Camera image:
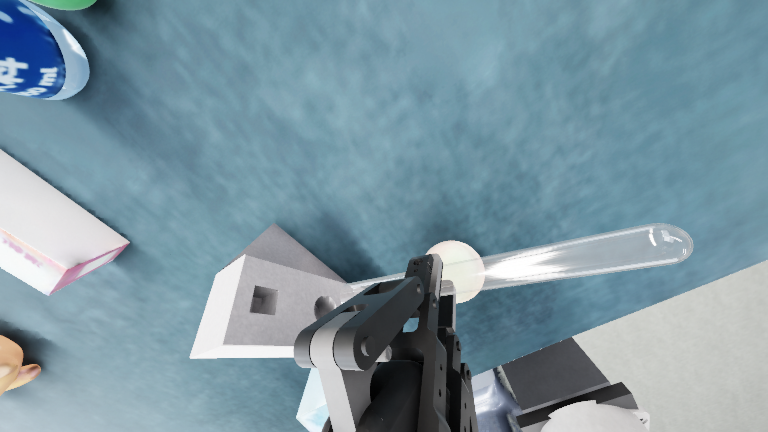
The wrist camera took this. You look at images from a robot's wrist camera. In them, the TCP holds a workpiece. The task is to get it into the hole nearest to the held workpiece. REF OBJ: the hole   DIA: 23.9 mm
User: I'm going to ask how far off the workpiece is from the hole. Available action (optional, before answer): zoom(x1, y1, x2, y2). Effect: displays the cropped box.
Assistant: zoom(280, 250, 380, 350)
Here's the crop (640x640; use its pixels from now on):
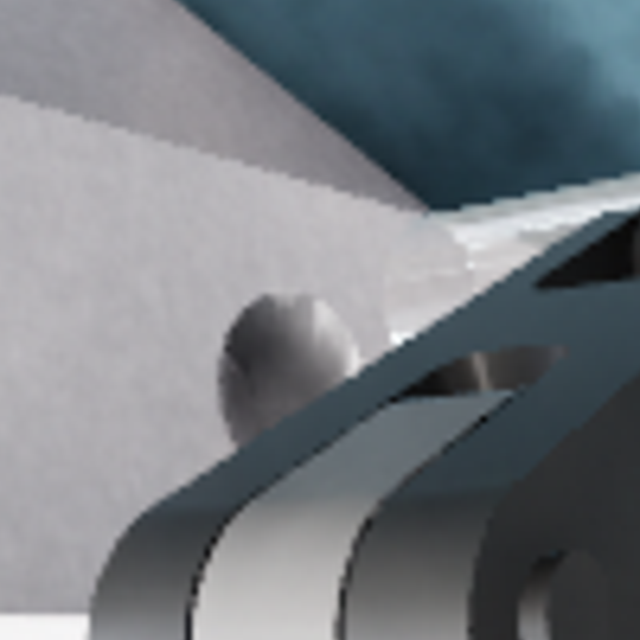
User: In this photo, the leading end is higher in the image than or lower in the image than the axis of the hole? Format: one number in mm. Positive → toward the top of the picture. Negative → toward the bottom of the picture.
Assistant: 4.5
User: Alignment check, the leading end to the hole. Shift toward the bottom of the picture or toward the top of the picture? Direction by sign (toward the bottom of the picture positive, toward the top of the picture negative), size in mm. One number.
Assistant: 4.5
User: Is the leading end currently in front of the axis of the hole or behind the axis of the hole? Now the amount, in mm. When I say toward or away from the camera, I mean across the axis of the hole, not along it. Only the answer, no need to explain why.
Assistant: Behind, 12.9 mm
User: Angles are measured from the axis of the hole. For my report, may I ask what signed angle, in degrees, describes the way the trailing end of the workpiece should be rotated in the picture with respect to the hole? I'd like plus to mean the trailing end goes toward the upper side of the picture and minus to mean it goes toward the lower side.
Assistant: +9°
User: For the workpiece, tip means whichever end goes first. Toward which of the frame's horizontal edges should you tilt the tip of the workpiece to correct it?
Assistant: Toward the bottom edge
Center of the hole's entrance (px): (295, 386)
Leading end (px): (430, 295)
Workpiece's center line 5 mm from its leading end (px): (461, 290)
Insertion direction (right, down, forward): [-0.78, 0.43, 0.44]
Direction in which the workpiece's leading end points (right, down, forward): [-0.86, 0.28, 0.43]
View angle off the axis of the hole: 43°
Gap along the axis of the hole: 14.1 mm
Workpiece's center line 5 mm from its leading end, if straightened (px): (458, 284)
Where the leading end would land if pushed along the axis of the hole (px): (356, 325)
